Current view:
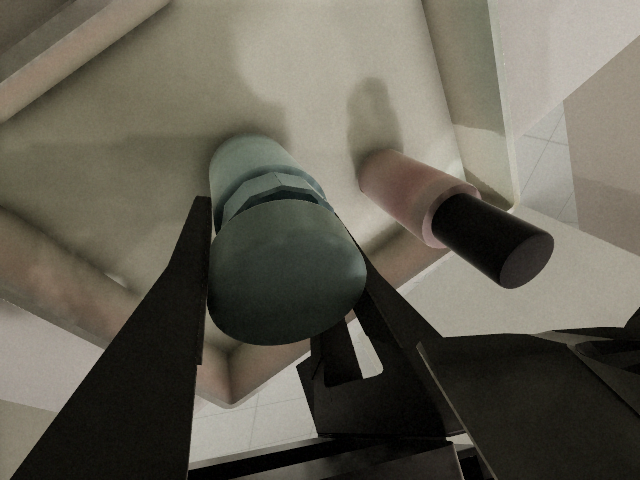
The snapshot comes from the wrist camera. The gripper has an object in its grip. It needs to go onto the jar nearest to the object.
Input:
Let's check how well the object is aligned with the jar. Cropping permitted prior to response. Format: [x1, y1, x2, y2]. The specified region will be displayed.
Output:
[100, 130, 330, 360]
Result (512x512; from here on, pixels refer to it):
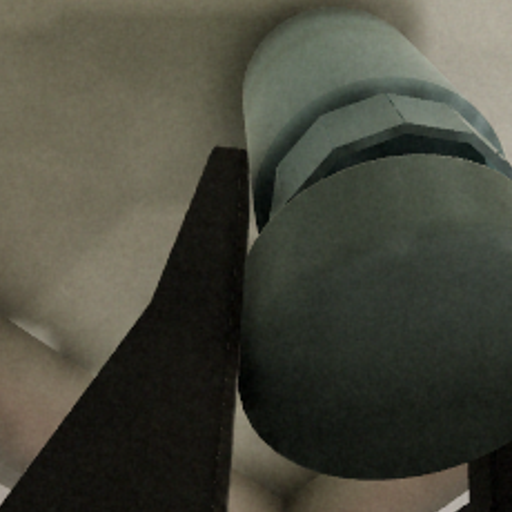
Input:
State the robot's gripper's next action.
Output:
Swing the object's rear end 5° right and 7° toward the camera, pivoting on its leading end. Move the object 3.0 mm right and 2.1 mm toward the camera. Then guide it straight on.
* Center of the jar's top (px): x=411, y=248
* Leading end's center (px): x=404, y=286
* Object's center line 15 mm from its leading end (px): x=428, y=369
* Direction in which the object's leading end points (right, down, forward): [-0.29, -0.60, 0.75]
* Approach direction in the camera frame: [-0.33, -0.48, 0.81]
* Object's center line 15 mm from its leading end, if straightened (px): x=433, y=355
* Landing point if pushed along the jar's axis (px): x=396, y=268
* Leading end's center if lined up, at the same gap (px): x=419, y=265
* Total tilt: 8°
